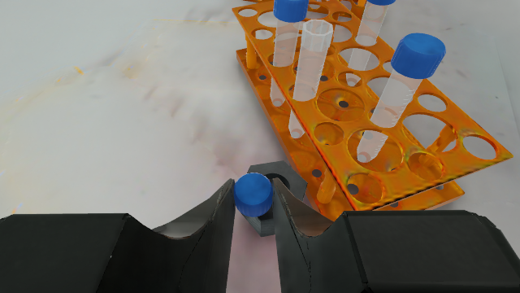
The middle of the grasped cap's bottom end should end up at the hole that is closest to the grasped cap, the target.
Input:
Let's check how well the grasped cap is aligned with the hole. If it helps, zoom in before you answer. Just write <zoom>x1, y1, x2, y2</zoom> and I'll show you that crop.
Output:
<zoom>200, 140, 320, 260</zoom>
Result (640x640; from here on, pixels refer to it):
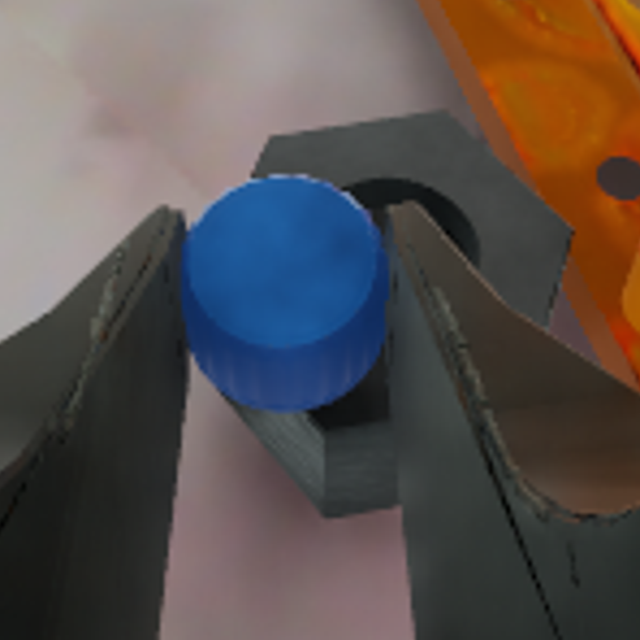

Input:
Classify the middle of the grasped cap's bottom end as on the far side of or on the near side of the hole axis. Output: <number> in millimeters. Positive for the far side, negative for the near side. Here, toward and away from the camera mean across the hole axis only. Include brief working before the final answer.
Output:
Bottom at [285, 314], hole at [389, 258]
Gap along the axis ≈ 14.6 mm
Pushed straight in, it lands at [290, 371]
Its miss has a component of 113.0 px to the near side
Scale that way ≈ 7.9 px/mm
Offset = 113.0 / 7.9 = 14.3 mm
Answer: -14.3

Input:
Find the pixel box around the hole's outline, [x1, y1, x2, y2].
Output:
[296, 177, 482, 345]

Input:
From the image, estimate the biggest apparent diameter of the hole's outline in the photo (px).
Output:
186

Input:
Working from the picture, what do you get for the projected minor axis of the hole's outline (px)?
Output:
166

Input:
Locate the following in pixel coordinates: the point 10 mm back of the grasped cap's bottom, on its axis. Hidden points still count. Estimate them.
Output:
[282, 270]

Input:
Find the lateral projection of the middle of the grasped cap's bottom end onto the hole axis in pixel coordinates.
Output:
[392, 196]

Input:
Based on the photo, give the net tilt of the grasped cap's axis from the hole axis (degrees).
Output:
0
